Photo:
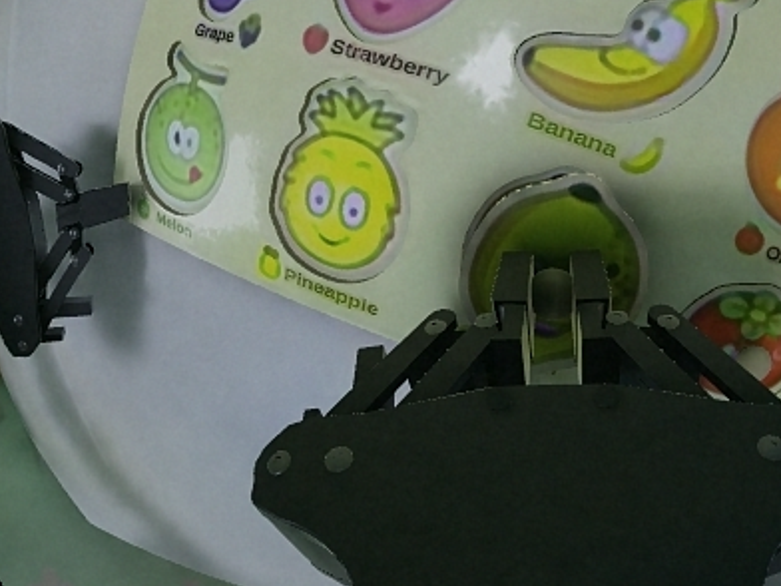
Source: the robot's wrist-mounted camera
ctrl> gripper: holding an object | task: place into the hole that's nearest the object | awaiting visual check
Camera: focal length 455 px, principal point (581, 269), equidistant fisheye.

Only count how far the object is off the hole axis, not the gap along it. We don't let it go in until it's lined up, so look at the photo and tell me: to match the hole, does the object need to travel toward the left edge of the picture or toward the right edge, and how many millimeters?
Toward the left edge, 3 mm
